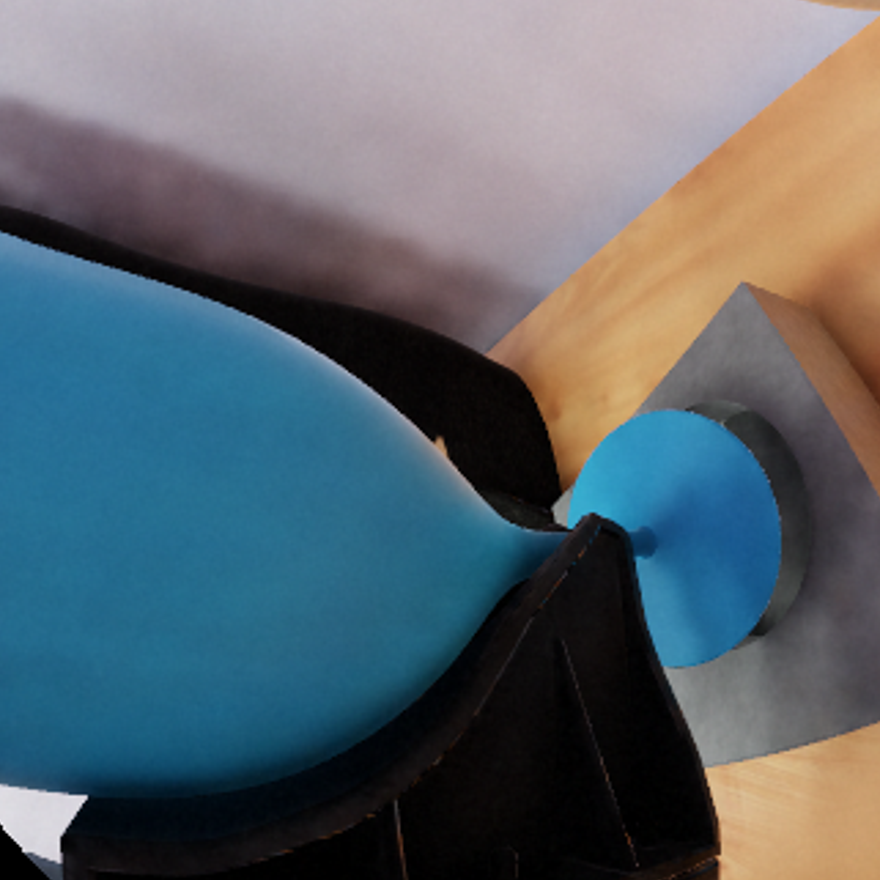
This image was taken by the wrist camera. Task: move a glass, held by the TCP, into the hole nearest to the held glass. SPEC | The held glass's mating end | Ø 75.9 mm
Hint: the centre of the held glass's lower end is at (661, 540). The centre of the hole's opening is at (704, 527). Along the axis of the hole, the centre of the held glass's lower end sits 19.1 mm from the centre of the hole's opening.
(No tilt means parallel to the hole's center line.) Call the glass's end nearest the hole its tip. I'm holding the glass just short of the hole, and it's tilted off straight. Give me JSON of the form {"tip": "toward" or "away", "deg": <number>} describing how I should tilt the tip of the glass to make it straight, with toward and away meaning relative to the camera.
{"tip": "toward", "deg": 13}
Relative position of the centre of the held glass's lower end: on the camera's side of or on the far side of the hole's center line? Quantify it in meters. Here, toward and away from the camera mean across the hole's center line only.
Camera's side, 0.0013 m
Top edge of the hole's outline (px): (696, 404)
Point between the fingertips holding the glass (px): (558, 519)
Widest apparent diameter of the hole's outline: 250 px
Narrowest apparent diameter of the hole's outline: 182 px
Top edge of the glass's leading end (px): (651, 412)
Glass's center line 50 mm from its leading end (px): (522, 554)
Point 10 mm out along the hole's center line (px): (680, 528)
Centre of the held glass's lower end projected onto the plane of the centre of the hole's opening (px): (707, 536)
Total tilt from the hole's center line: 13°
